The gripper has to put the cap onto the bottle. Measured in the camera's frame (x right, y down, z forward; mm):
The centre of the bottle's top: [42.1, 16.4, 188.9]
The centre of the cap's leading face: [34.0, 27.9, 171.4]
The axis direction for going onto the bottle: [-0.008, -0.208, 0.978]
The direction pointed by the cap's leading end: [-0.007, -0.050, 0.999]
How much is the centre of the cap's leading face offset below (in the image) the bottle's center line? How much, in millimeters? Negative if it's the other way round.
8
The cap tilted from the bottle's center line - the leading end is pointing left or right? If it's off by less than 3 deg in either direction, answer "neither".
neither
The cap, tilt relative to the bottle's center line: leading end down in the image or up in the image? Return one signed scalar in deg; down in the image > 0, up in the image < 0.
9
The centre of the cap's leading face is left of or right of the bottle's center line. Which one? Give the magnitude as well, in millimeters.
left, 8 mm
